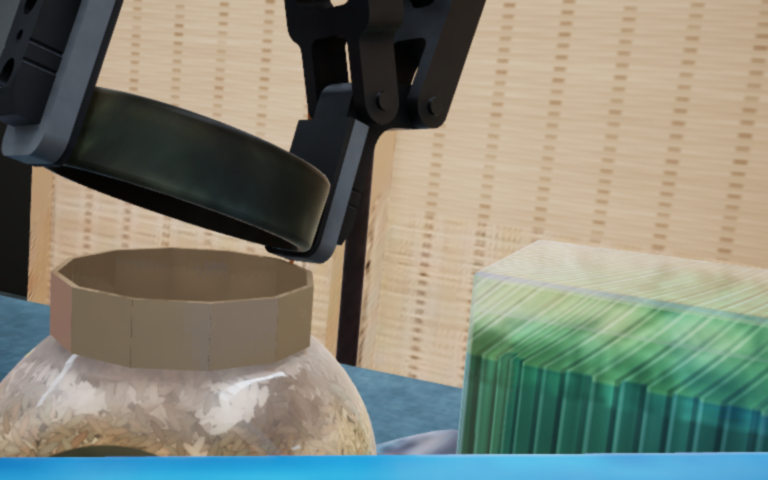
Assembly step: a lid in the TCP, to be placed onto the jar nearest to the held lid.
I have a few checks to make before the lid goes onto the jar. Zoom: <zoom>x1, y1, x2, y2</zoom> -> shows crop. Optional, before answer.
<zoom>40, 0, 480, 440</zoom>
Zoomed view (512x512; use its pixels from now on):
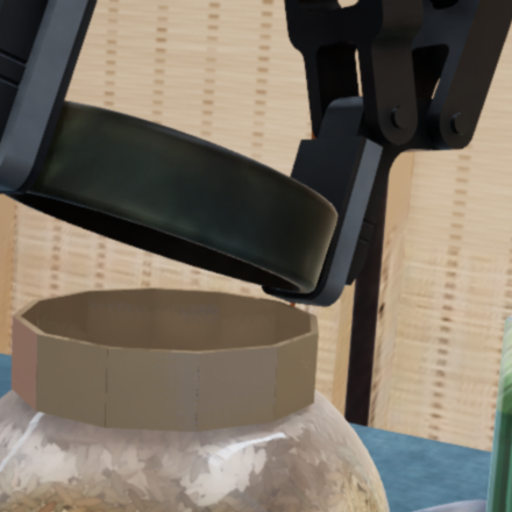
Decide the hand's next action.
Tilt the lid's top 16 degrees to the left and 13 degrees toward the viewer, pivoting on its leading end. Move the lid 3.5 mm to the right and 7.0 mm toward the viewer. Then push it straight on.
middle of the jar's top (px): (172, 315)
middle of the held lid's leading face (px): (157, 244)
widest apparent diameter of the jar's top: 303 px
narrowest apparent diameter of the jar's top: 64 px
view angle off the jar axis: 78 degrees
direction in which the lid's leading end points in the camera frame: [-0.30, 0.95, -0.12]
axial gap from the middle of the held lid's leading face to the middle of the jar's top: 13.2 mm
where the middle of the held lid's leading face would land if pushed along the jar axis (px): (155, 308)
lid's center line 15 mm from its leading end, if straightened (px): (160, 169)
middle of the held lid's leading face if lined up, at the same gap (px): (175, 250)
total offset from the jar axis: 7.8 mm
